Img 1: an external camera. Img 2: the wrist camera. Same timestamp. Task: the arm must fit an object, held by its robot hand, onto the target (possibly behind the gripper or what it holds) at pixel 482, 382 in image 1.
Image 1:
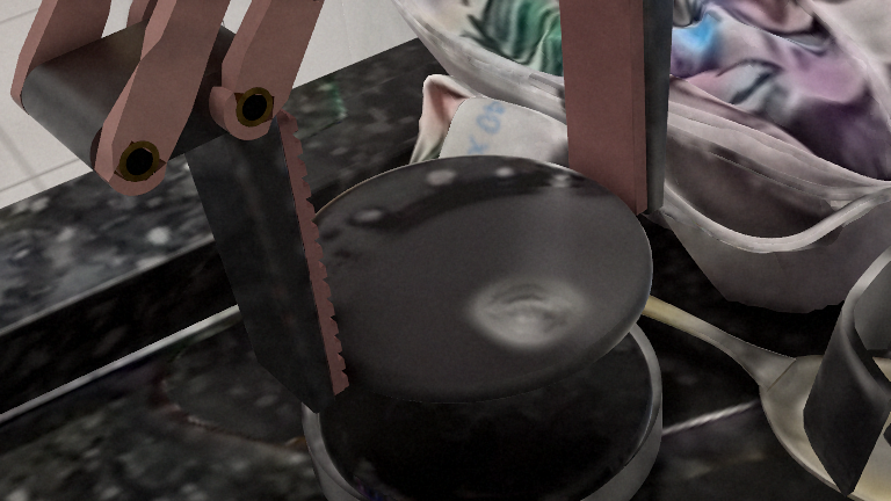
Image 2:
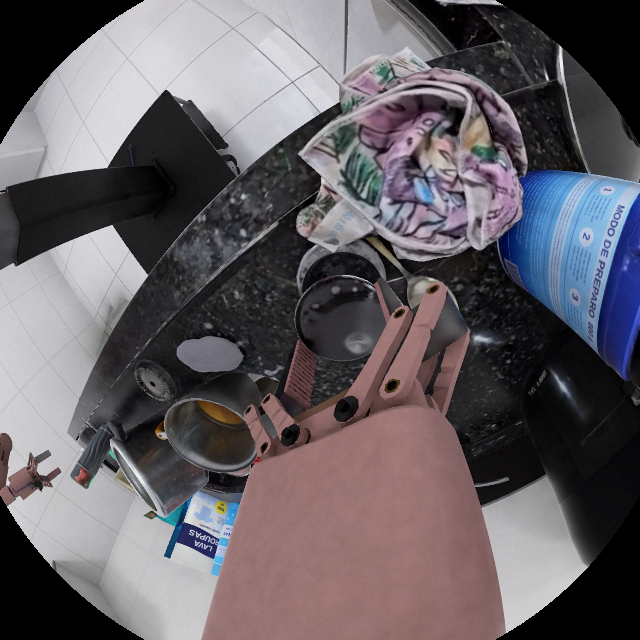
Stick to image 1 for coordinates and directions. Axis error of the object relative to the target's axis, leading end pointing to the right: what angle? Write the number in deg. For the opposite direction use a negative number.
-0.9
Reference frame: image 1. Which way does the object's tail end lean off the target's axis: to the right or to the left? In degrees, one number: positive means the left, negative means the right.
-0.9
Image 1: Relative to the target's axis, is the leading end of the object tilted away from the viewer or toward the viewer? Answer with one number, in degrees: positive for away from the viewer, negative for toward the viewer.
-0.5
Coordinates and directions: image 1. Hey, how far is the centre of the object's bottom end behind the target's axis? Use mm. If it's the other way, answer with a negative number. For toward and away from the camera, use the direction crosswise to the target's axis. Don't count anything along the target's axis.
-6.2
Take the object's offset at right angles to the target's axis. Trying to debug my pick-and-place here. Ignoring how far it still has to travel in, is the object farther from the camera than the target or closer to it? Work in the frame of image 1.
Closer
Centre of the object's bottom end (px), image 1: x=465, y=275
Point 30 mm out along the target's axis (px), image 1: x=468, y=272
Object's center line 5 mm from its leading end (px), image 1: x=463, y=254
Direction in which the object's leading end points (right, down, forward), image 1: [0.09, 0.78, 0.61]
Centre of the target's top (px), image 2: x=342, y=293
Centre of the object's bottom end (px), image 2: x=342, y=320
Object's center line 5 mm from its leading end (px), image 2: x=342, y=323
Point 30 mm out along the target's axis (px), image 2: x=342, y=309
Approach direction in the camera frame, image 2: [0.08, -0.50, 0.86]
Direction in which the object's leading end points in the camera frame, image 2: [0.06, -0.49, 0.87]
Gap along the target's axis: 34.4 mm
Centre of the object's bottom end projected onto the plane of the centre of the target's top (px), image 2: x=342, y=300
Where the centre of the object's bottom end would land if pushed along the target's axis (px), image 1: x=482, y=404
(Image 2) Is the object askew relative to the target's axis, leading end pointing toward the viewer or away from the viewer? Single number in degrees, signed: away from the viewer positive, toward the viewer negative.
0.6
